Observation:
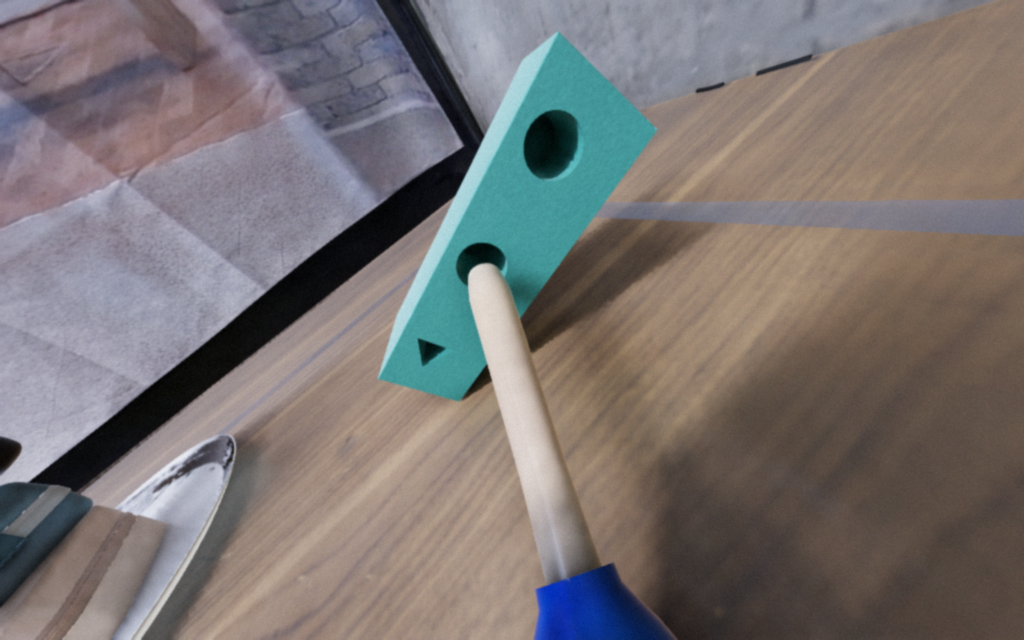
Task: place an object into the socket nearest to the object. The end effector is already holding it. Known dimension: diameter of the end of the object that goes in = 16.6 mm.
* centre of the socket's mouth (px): (482, 267)
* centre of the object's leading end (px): (483, 273)
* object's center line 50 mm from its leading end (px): (513, 371)
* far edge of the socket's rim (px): (485, 289)
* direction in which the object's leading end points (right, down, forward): [-0.25, -0.72, 0.64]
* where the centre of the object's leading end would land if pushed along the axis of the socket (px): (482, 267)
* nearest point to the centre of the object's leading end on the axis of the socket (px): (482, 273)
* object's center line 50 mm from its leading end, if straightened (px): (495, 349)
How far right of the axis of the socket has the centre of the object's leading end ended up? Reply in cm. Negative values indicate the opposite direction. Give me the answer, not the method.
0.02
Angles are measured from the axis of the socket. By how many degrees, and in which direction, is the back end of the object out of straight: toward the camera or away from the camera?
13°, away from the camera
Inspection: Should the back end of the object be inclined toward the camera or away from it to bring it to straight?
The back end should be inclined 13° toward the camera.
